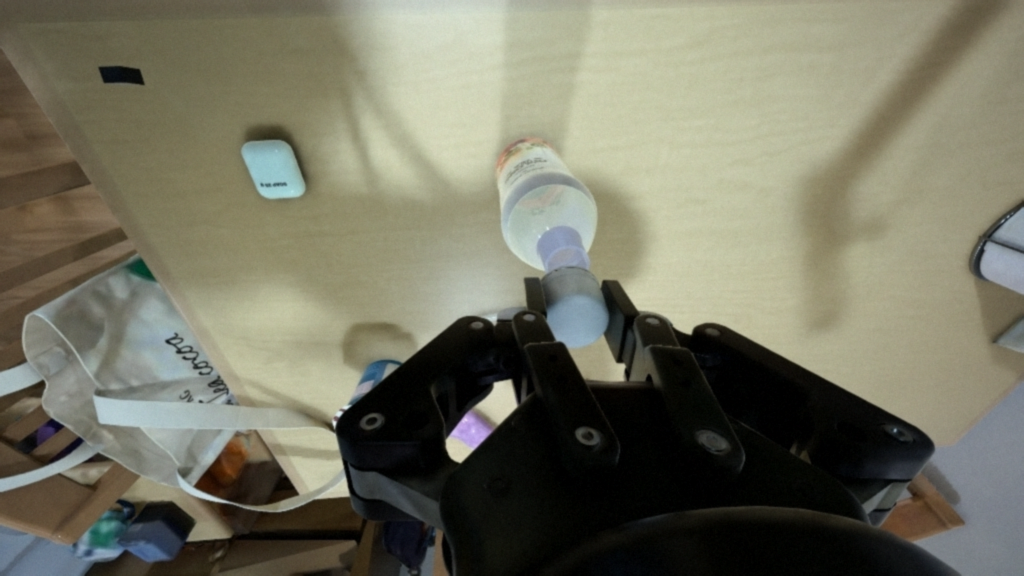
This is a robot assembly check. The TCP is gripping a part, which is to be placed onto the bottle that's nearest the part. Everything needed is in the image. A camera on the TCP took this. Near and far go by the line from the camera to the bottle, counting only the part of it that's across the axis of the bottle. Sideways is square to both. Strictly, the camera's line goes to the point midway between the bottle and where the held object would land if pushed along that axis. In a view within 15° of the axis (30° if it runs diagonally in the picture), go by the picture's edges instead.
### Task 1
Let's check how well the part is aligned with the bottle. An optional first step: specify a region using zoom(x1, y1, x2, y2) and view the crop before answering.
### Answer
zoom(500, 200, 650, 350)
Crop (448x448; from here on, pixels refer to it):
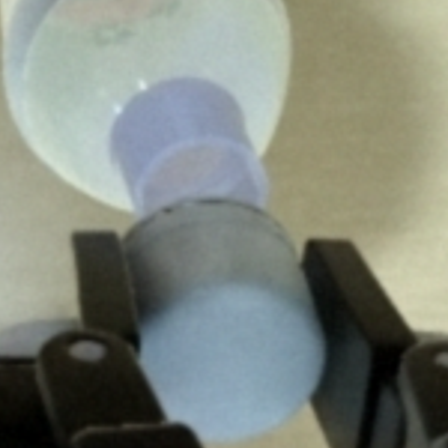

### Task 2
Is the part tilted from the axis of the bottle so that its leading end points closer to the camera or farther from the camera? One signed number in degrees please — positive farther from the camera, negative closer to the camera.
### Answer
4
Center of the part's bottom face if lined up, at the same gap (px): (232, 272)

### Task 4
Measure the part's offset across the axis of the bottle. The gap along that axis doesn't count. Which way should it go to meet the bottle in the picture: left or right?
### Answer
Right

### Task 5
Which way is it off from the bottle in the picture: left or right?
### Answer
Left
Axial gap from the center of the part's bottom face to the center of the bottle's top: 25.2 mm
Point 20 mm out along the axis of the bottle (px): (225, 255)
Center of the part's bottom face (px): (200, 279)
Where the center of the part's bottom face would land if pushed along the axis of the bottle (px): (172, 203)
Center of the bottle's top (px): (201, 197)
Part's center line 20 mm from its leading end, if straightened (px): (227, 354)
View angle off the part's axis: 32°

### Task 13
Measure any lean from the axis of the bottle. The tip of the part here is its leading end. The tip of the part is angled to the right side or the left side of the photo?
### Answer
It is angled to the right side.

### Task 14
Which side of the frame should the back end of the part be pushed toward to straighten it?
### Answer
Right
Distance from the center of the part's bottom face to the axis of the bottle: 5.3 mm
